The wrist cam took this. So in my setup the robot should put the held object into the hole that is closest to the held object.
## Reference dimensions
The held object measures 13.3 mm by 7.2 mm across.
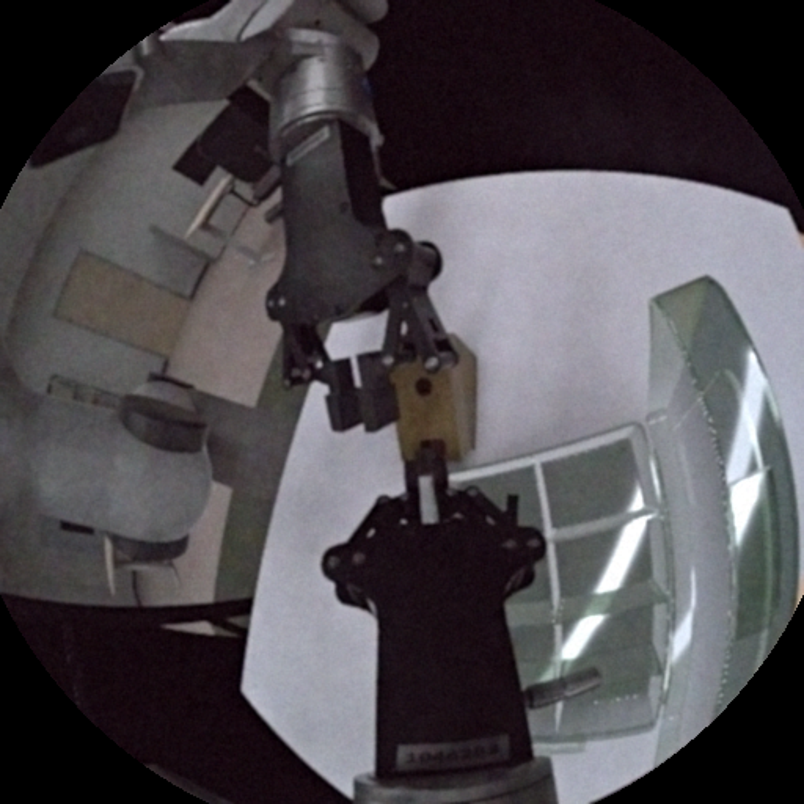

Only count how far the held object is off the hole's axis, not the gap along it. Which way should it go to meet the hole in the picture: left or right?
Right

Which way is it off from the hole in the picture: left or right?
Left

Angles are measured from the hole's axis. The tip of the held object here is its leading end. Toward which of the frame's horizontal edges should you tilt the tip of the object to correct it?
Toward the bottom edge

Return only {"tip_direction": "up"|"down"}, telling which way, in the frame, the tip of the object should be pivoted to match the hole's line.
{"tip_direction": "down"}

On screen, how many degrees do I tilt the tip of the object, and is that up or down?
4°, down

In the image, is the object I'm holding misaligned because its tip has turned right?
No
